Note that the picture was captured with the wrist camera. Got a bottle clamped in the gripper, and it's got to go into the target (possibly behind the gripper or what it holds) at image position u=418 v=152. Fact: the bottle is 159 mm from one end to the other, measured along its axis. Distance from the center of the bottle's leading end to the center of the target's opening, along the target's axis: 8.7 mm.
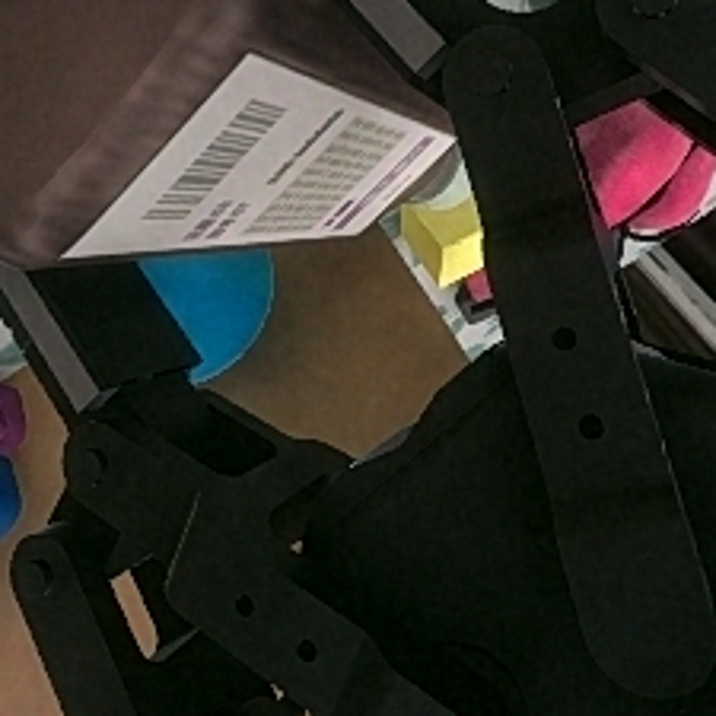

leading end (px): [411, 149]
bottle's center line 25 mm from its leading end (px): [388, 141]
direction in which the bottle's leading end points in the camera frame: [0.31, 0.01, 0.95]
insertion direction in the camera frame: [0.59, 0.10, 0.80]
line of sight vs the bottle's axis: 19 degrees
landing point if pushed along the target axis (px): [425, 153]
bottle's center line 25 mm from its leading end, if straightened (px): [366, 135]
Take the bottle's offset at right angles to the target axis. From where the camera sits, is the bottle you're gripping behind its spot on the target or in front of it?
In front
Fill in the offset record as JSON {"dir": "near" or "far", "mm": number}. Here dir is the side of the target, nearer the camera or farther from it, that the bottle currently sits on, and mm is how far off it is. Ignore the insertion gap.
{"dir": "near", "mm": 3.3}
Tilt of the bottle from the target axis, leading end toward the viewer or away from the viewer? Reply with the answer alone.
away
